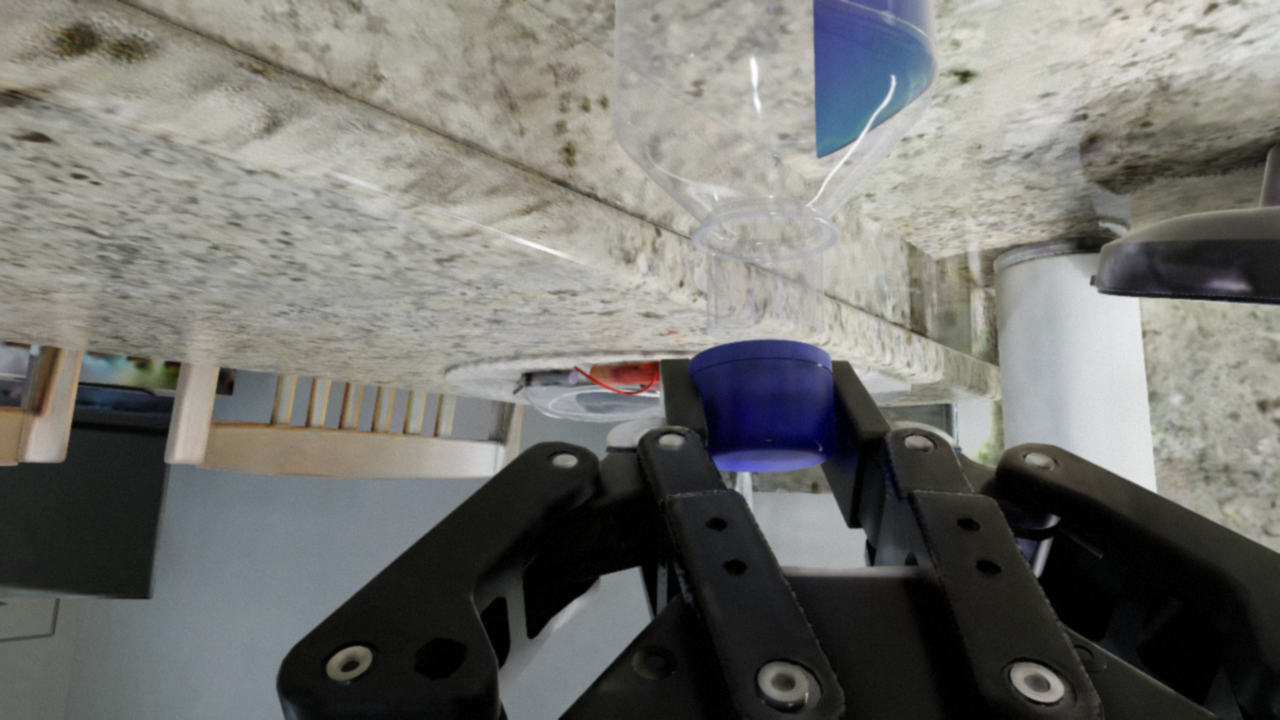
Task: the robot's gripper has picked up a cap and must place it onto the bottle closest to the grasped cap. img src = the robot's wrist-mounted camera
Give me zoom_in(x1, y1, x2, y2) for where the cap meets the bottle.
zoom_in(640, 260, 900, 520)
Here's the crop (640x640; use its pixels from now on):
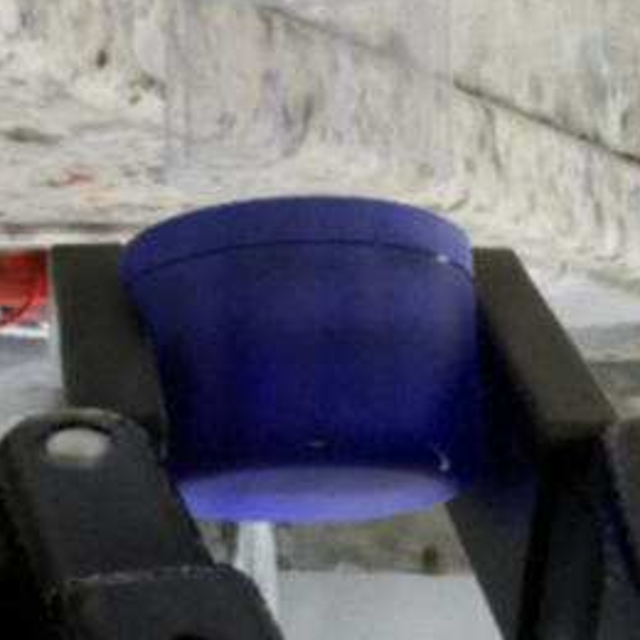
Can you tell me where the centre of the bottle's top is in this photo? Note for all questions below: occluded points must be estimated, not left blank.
[307, 176]
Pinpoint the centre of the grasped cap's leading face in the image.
[291, 254]
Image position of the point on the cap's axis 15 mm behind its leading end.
[299, 417]
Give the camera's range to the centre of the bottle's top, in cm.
15.9 cm
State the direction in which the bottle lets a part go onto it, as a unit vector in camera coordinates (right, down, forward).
[0.02, -0.99, 0.17]
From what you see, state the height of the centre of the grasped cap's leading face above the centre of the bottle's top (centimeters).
0.6
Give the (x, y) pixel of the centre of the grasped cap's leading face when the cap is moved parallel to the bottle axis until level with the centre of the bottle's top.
[291, 186]
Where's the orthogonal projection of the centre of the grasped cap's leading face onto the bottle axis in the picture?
[307, 246]
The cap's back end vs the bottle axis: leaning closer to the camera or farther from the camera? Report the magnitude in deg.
9° closer
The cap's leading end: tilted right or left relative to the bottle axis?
Left
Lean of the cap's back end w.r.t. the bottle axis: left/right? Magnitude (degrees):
3° right
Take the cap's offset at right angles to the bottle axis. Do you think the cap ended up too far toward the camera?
No
